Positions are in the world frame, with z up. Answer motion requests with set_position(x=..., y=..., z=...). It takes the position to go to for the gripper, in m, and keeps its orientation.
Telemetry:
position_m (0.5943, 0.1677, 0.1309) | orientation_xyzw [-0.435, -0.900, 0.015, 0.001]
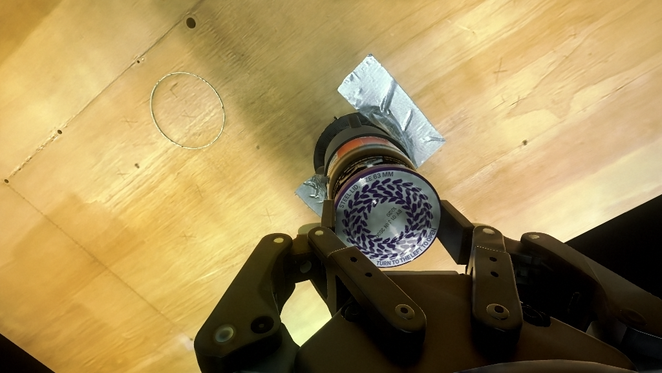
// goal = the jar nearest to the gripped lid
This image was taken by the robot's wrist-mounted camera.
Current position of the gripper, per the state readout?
(0.5943, 0.1677, 0.1309)
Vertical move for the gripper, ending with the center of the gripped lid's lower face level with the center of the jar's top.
set_position(x=0.5943, y=0.1677, z=0.1255)
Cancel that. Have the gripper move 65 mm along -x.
set_position(x=0.5293, y=0.1677, z=0.1309)
